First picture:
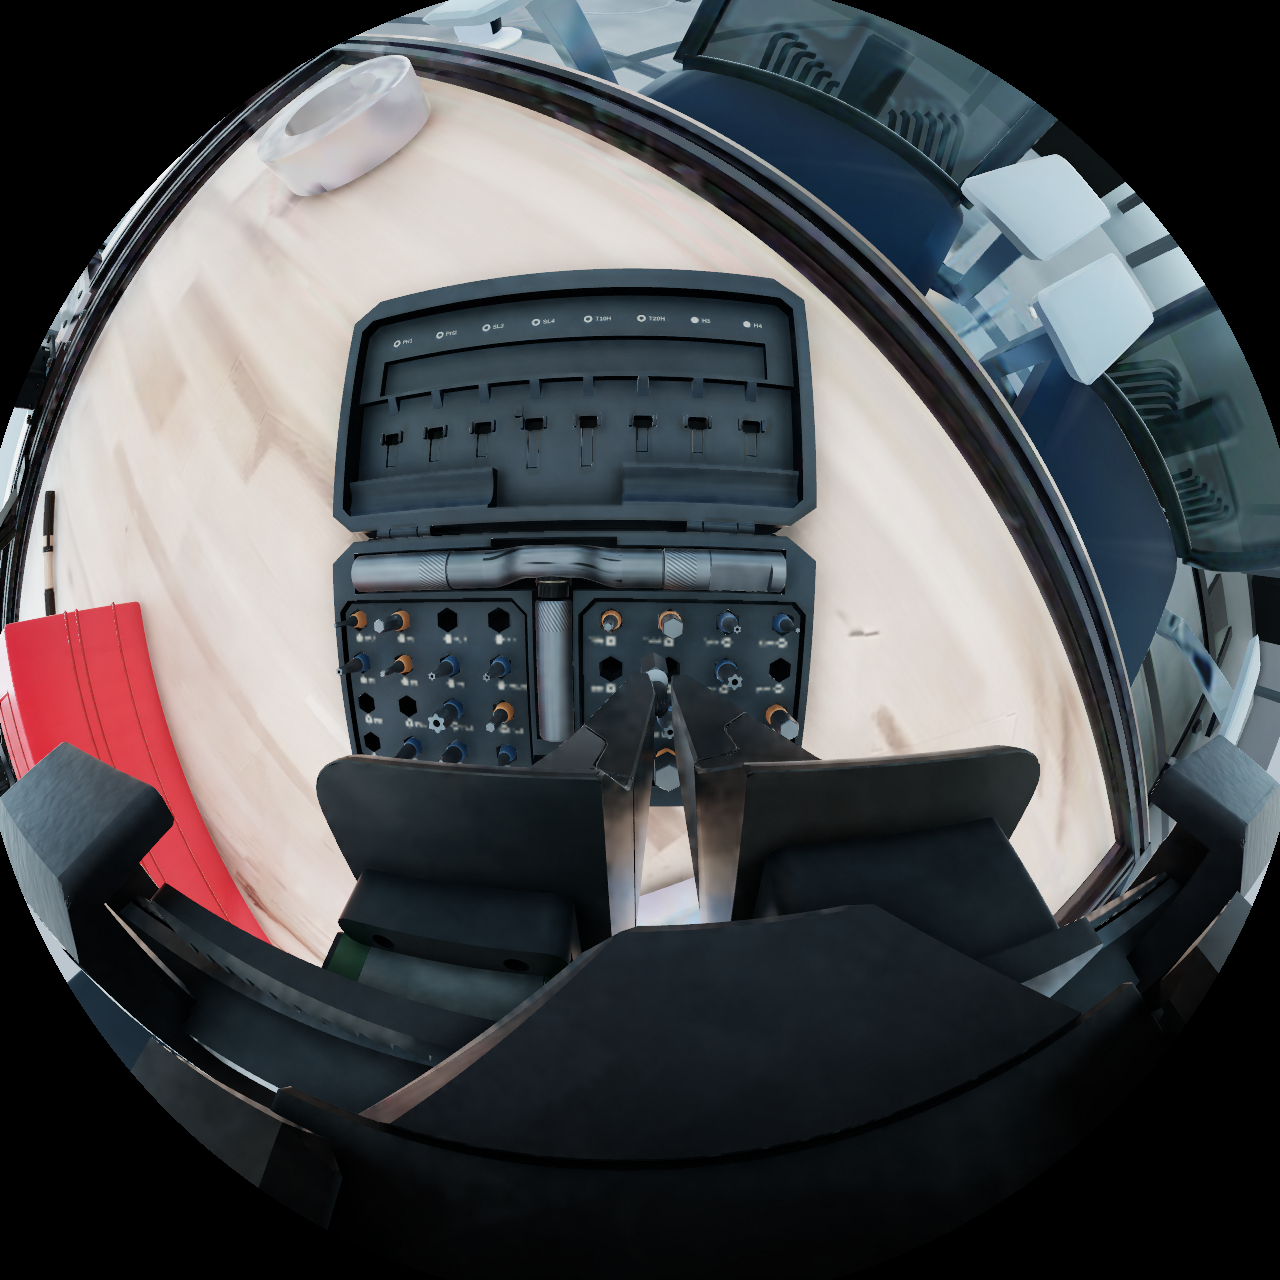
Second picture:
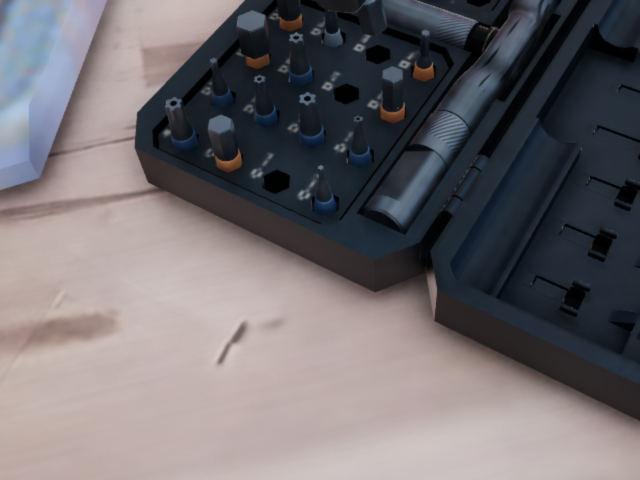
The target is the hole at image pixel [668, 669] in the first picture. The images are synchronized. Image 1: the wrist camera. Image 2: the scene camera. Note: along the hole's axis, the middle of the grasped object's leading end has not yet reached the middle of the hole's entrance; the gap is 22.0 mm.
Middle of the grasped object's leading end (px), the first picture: (652, 664)
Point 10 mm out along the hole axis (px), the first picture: (670, 677)
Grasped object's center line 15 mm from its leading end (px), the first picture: (656, 690)
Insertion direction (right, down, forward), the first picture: [0.00, -0.16, 0.99]
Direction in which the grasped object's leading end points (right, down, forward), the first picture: [-0.03, -0.36, 0.93]
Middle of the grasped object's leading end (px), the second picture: (375, 28)
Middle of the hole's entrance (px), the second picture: (346, 94)
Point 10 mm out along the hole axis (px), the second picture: (344, 67)
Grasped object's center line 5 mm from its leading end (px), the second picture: (370, 12)
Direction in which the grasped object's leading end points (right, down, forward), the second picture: [0.26, 0.61, 0.75]
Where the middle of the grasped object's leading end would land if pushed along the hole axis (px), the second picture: (376, 89)
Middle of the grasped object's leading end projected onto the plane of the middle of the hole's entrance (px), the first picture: (650, 648)
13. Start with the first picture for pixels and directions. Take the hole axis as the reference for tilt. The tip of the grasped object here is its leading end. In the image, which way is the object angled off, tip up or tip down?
Tip up
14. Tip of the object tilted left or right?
Left
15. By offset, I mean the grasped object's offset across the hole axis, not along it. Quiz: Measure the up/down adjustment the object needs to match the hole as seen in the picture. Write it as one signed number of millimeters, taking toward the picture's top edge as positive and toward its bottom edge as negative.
-6.6 mm
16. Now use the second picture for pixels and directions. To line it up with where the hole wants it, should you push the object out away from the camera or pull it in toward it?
Pull in
